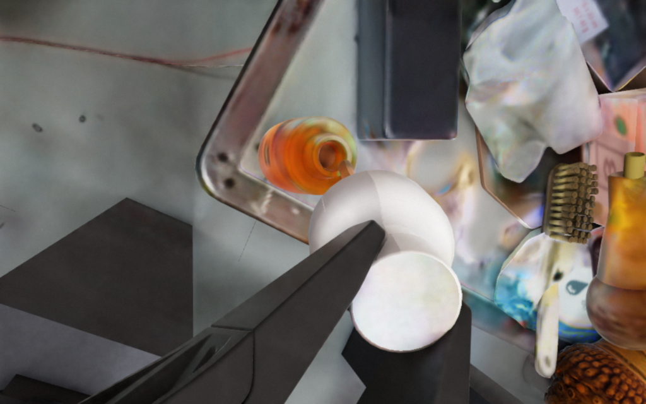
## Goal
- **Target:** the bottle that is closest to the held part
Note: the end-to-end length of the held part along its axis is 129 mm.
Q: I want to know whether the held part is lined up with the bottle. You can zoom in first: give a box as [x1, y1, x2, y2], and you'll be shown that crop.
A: [280, 110, 380, 210]
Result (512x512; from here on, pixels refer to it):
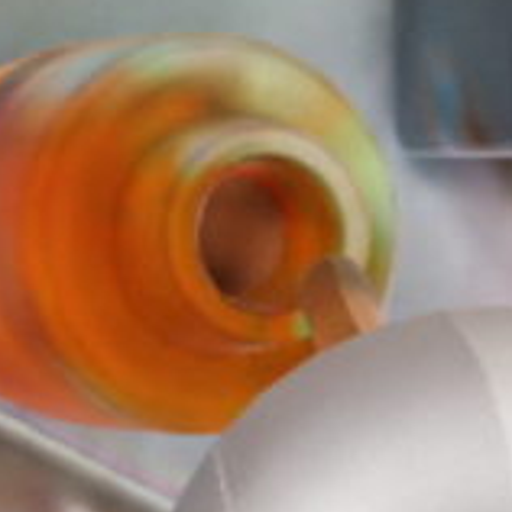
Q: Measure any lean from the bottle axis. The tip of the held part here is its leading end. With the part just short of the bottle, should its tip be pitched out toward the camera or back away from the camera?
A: Out toward the camera
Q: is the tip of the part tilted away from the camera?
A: yes
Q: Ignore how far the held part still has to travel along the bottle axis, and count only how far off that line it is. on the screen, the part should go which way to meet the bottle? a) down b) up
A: b
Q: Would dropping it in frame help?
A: No
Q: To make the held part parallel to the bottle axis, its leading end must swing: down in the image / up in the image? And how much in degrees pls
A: down, 10.1°
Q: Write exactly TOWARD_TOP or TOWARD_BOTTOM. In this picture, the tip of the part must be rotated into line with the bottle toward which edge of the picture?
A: TOWARD_BOTTOM
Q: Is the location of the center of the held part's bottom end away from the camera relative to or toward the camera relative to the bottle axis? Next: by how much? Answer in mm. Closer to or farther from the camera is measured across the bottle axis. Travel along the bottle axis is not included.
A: away, 3.9 mm
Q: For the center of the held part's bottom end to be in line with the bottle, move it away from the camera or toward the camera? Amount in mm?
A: toward, 3.9 mm
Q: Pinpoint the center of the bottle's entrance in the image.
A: [271, 235]
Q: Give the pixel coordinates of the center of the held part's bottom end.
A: [332, 289]
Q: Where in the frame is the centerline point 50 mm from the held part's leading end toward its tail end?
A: [398, 422]
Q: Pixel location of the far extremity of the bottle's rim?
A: [344, 238]
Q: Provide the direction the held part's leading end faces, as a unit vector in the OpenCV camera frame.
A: [-0.05, -0.27, 0.96]
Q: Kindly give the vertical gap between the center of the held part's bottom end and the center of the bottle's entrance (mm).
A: 7.0 mm
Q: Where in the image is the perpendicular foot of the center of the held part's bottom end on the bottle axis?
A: [294, 235]
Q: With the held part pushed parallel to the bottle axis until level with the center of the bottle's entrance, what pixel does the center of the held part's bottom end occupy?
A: [308, 287]
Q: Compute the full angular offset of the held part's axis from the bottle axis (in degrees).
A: 16.6°
